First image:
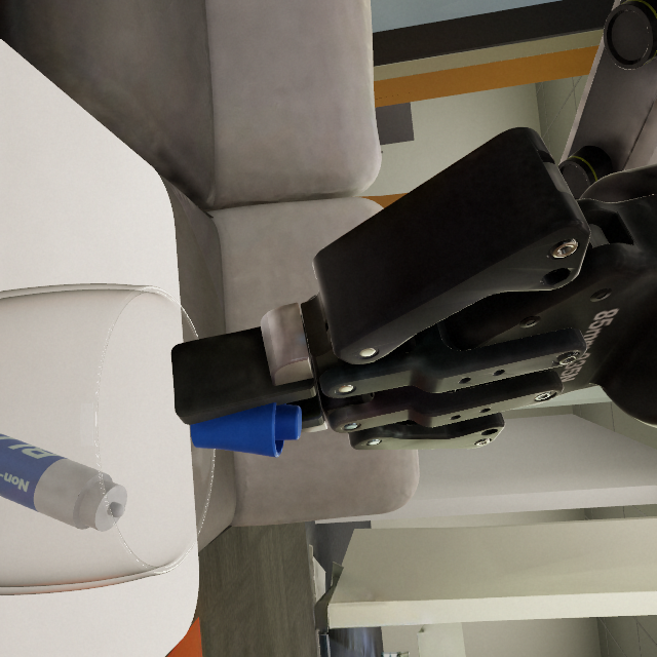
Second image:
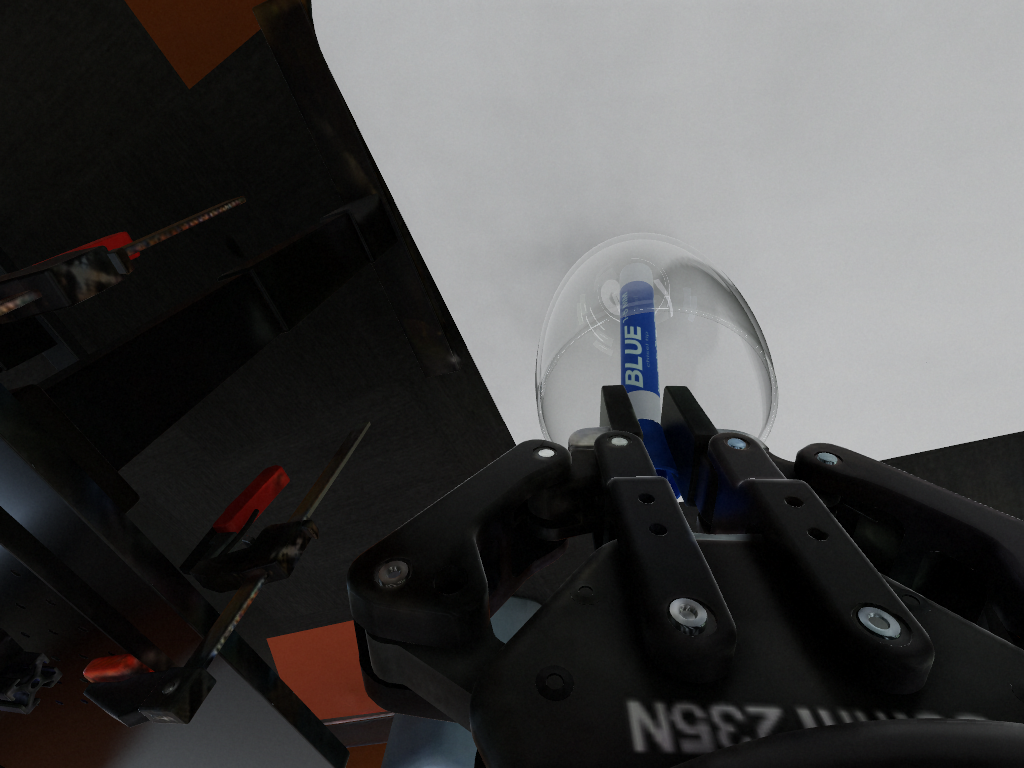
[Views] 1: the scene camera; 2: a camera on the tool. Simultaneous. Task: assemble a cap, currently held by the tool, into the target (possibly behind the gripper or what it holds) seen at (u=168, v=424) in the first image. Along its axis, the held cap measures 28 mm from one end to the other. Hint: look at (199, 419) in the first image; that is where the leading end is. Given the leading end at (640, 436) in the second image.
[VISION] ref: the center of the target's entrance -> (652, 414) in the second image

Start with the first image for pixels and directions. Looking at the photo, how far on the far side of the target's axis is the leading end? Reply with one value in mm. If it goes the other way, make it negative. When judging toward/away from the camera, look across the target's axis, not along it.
-5.2
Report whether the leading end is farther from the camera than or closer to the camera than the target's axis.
closer
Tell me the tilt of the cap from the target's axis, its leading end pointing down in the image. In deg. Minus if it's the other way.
-6
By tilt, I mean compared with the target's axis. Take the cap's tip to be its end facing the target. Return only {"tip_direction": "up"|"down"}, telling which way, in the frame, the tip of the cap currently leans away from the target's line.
{"tip_direction": "up"}
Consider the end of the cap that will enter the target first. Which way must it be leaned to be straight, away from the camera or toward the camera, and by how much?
Away from the camera, 3°
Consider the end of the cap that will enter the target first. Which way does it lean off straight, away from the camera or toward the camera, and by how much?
Toward the camera, 3°
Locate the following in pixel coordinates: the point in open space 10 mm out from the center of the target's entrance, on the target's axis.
(201, 421)
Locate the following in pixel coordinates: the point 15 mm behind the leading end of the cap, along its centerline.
(251, 421)
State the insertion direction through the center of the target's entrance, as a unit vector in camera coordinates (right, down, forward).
[-0.99, 0.10, 0.14]
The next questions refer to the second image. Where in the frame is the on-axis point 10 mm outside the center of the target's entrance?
(655, 431)
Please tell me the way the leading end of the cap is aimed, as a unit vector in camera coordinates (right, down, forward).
[0.05, -0.60, 0.80]
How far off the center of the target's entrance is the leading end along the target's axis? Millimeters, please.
11.3 mm
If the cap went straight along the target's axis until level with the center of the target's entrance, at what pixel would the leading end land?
(637, 416)
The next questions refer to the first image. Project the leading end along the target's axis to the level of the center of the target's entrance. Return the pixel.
(161, 422)
